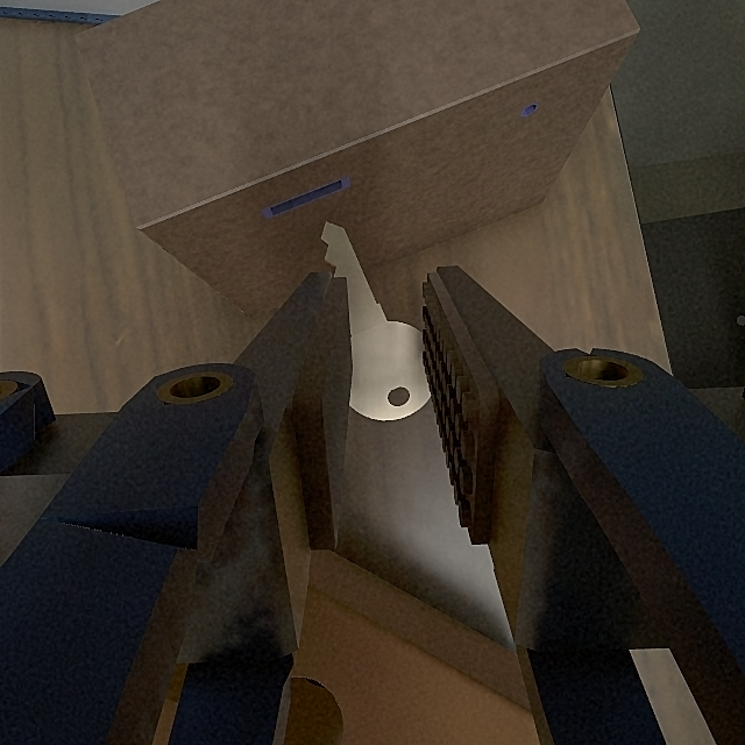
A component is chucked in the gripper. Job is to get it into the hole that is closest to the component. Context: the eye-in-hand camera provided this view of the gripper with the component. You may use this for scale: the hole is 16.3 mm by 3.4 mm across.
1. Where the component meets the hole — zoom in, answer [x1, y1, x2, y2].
[130, 90, 530, 490]
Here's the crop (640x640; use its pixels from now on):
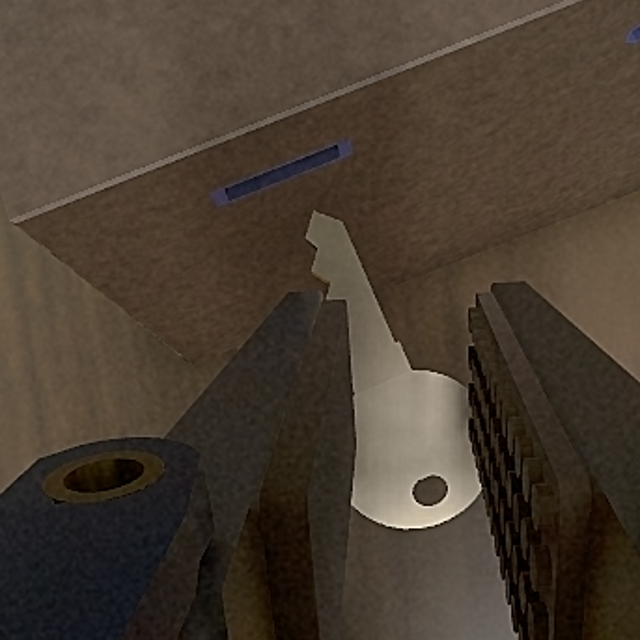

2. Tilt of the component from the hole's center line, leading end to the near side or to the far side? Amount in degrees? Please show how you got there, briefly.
If it were straight, the component would be seen about 64° from end-on
It's seen about 69° from end-on
Its rear end leans 69 - 64 = 5° to the far side, so its leading end points to the near side
So: 5 degrees to the near side

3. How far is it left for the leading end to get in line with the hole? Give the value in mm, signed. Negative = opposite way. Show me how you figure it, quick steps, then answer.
Leading end at (315, 212), hole at (282, 173)
Gap along the axis ≈ 5.6 mm
Pushed straight in, it lands at (301, 176)
Its miss has a component of 16.6 px right
Scale that way ≈ 7.36 px/mm
Offset = 16.6 / 7.36 = 2.3 mm
So: 2.3

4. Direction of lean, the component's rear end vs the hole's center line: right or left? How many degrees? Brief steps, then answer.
Leading end at (315, 212)
30 mm back along its center line: (397, 415)
If it were straight, that would be at (394, 413)
The difference has a component of 2.8 px right
At about 7.56 px/mm, that's 2.8 / 7.56 = 0.4 mm
Its rear end leans asin(0.4 / 30) = 1° that way, so its leading end points left
So: 1 degree right

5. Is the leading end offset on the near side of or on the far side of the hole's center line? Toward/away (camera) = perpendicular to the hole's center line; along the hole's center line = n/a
far side

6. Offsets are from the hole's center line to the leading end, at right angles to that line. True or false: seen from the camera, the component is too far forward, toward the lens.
False
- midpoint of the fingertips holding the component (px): (409, 377)
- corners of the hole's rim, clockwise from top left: (222, 189), (337, 144), (340, 157), (229, 201)
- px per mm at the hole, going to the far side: 3.9
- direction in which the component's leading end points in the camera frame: [-0.37, -0.93, 0.06]
